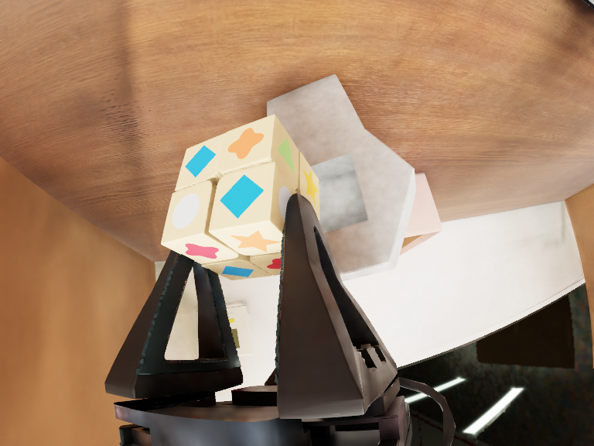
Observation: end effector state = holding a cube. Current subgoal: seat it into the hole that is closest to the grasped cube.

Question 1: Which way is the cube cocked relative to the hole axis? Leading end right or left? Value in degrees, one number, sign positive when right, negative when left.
1
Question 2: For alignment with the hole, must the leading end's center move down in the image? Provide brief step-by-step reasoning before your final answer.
Leading end at (275, 229), hole at (324, 195)
Gap along the axis ≈ 60.2 mm
Pushed straight in, it lands at (315, 247)
Its miss has a component of 50.8 px down in the image
Scale that way ≈ 1.38 px/mm
Offset = 50.8 / 1.38 = 36.8 mm
=> no
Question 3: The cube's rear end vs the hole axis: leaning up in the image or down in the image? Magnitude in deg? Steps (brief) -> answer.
Leading end at (275, 229)
50 mm back along its center line: (215, 176)
If it were straight, that would be at (213, 202)
The difference has a component of 27.5 px up in the image
At about 2.49 px/mm, that's 27.5 / 2.49 = 11.0 mm
Its rear end leans asin(11.0 / 50) = 13° that way, so its leading end points down in the image
=> up, 13 deg
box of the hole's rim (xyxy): [286, 152, 368, 240]
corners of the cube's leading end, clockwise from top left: (239, 199), (319, 179), (322, 270), (231, 281)
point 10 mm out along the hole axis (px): (320, 191)
